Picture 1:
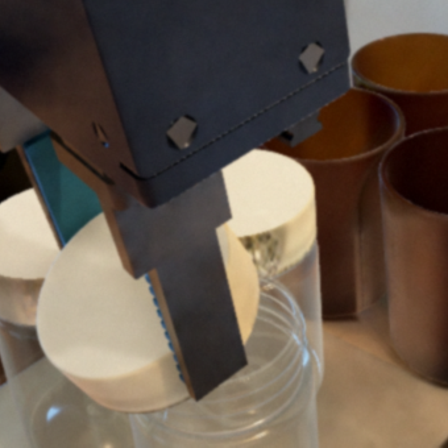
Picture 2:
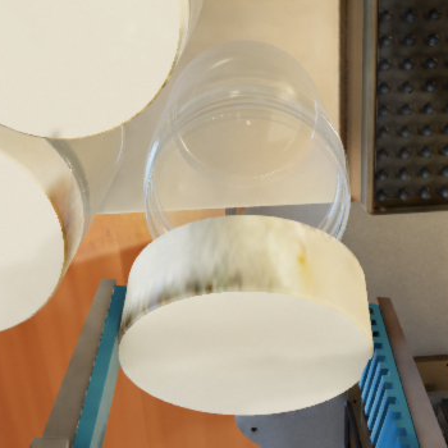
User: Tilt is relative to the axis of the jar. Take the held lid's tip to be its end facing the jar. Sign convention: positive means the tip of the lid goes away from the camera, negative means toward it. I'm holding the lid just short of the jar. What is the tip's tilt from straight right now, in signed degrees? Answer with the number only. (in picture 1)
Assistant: 12
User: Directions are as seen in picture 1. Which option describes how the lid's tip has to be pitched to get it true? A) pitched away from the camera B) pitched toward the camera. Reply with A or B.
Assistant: B
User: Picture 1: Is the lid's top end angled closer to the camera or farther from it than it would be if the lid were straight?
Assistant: It's angled closer to the camera.
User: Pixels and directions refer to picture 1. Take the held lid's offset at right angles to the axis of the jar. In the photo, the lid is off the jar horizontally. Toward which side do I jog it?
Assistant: The right side
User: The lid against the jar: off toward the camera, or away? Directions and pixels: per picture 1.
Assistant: toward the camera
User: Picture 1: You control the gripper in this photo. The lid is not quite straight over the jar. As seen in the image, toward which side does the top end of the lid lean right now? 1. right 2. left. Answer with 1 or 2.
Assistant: 2
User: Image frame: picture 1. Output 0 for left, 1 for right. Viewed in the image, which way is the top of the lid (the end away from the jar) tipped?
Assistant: 0
